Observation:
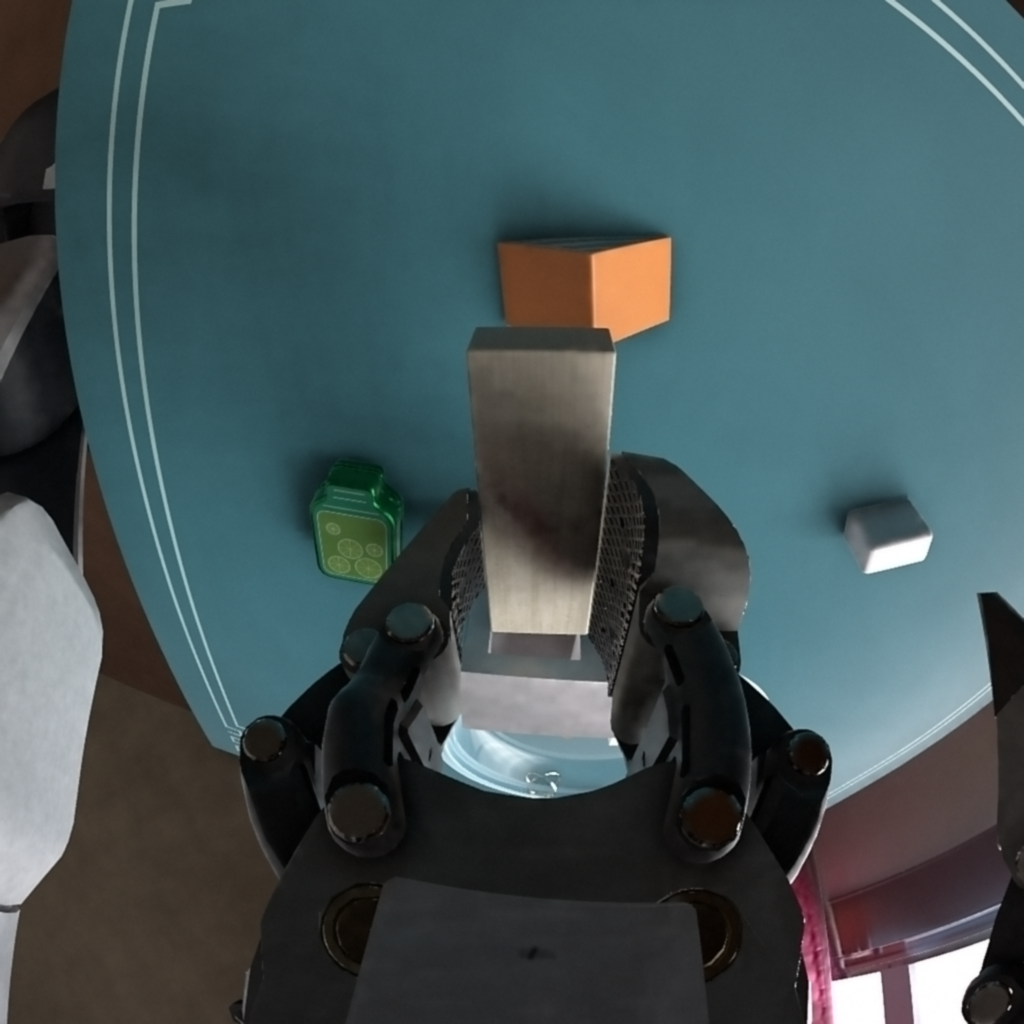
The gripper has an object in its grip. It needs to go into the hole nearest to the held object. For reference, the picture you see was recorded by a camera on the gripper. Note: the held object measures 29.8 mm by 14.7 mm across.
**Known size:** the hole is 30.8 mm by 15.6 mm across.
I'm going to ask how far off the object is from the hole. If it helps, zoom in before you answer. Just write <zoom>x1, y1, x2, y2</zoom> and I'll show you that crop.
<zoom>340, 210, 870, 740</zoom>
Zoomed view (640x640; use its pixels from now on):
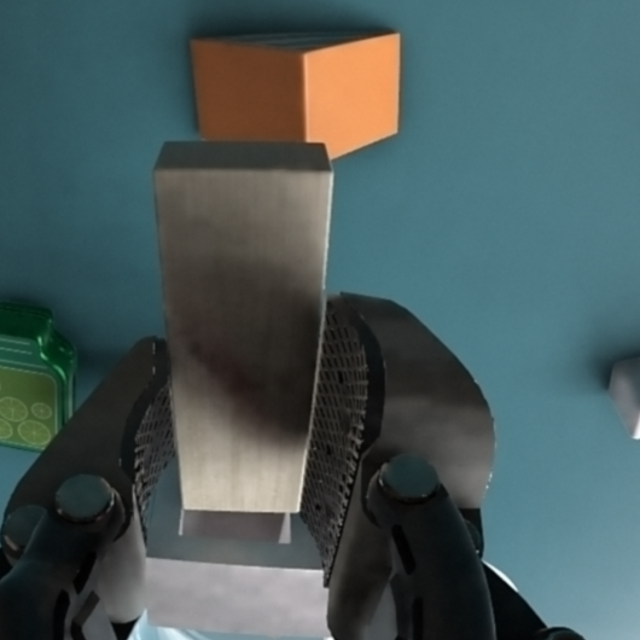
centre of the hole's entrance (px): [235, 517]
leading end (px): [241, 489]
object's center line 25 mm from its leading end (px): [242, 423]
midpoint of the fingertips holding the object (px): [242, 350]
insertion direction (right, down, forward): [-0.05, 0.76, 0.65]
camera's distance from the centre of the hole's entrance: 17.8 cm
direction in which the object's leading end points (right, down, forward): [0.03, 0.76, 0.64]
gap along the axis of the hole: 14.6 mm
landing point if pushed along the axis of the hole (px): [236, 521]
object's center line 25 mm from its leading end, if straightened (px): [251, 423]
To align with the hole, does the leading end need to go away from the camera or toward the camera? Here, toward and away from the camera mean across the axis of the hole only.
away
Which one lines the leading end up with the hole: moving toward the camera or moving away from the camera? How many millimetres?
1.6 mm away
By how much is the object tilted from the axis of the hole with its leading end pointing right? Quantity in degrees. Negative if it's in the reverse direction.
5
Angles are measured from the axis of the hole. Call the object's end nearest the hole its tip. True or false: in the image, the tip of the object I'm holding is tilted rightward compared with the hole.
True
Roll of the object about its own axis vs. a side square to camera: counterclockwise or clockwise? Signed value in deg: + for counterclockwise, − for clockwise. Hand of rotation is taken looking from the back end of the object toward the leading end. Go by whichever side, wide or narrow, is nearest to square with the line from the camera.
-1
